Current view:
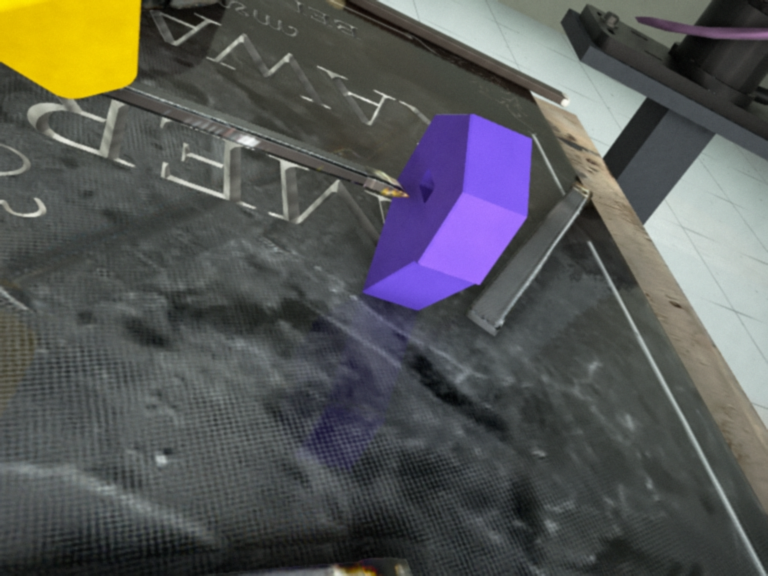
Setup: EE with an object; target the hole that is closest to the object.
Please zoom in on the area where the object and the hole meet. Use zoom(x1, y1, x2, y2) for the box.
zoom(280, 60, 450, 230)
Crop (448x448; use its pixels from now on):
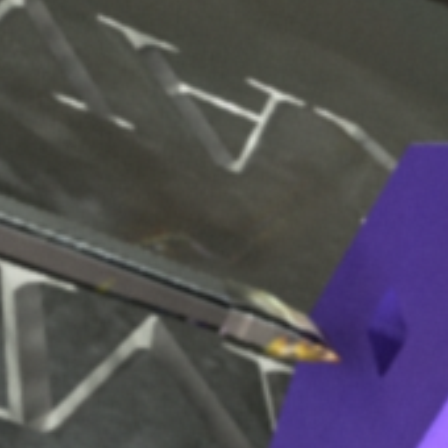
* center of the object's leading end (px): (331, 346)
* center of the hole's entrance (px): (386, 331)
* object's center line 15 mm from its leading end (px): (178, 291)
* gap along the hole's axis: 5 mm
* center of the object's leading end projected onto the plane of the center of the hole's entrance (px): (376, 363)
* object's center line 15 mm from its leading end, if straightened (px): (178, 289)
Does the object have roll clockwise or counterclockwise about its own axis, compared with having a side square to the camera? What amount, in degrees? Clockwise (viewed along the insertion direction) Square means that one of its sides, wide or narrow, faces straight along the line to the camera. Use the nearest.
17° clockwise
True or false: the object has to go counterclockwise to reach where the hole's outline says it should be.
False.
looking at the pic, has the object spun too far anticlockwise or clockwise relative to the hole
anticlockwise
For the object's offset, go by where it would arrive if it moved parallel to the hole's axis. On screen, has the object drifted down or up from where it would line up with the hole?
Down
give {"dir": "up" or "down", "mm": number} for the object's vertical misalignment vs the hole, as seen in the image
{"dir": "down", "mm": 3}
